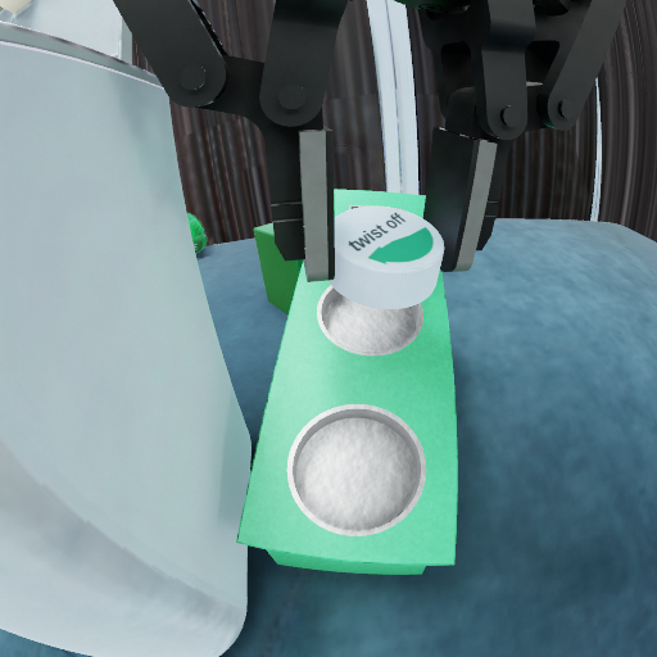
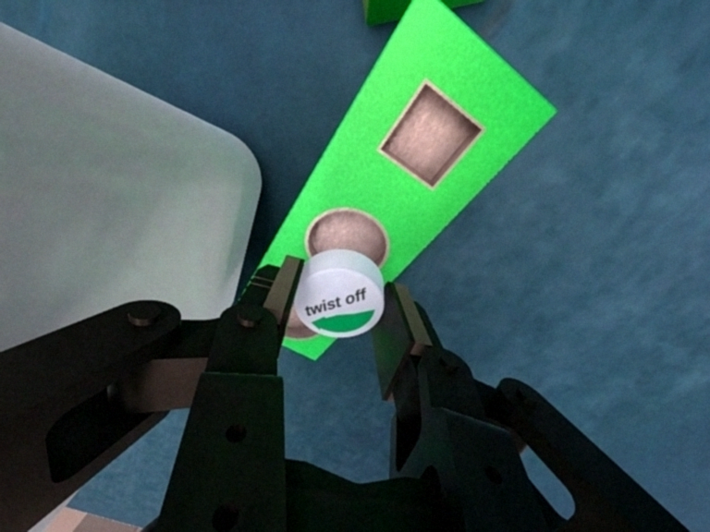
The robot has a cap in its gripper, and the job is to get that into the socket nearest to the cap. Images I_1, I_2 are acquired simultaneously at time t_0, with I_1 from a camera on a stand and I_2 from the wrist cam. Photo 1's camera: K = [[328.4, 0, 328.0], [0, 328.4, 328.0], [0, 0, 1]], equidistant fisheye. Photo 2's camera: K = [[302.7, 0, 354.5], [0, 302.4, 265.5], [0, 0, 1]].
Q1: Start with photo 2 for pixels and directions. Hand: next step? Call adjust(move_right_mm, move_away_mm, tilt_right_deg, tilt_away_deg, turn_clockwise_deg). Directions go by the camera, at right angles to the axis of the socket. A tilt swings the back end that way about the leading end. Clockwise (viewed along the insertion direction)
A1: adjust(-0.7, -3.6, -4, 3, 0)
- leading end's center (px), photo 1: (381, 268)
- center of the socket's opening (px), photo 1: (370, 310)
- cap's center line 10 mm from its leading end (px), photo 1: (385, 240)
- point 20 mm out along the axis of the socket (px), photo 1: (374, 267)
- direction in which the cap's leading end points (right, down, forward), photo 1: [-0.02, 0.65, 0.76]
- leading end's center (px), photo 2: (340, 285)
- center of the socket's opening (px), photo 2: (346, 246)
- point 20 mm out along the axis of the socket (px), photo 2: (341, 274)
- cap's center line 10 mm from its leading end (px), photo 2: (339, 302)
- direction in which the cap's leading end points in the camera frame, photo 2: [0.00, -0.55, 0.83]
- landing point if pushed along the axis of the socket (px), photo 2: (346, 253)
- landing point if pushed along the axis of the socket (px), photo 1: (376, 317)
